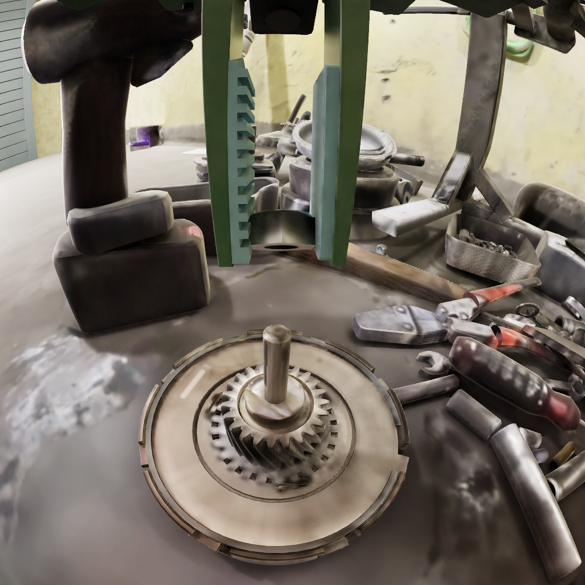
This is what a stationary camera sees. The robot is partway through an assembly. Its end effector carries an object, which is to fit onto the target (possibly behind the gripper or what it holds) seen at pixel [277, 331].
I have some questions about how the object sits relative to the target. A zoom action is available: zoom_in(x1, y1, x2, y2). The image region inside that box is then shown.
zoom_in(180, 200, 380, 400)
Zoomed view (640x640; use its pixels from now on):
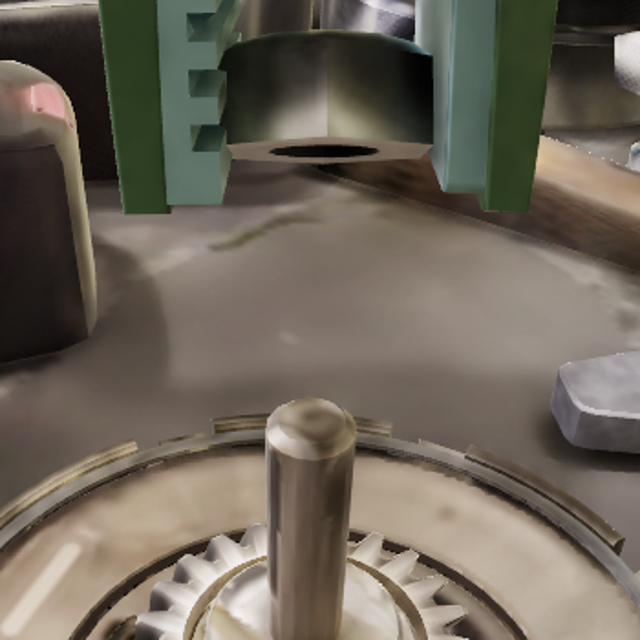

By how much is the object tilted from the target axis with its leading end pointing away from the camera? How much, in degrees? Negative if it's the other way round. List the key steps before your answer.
If it were straight, the object would be seen about 64° from end-on
It's seen about 97° from end-on
Its tail end leans 97 - 64 = 33° away from the camera, so its leading end points toward the camera
=> -33
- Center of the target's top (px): [311, 420]
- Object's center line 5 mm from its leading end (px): [324, 91]
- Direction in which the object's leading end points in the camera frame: [0.01, 1.00, 0.04]
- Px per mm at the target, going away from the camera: 6.7
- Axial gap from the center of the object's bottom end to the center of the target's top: 29.2 mm
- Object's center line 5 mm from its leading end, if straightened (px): [327, 95]
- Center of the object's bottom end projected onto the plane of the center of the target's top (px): [313, 418]
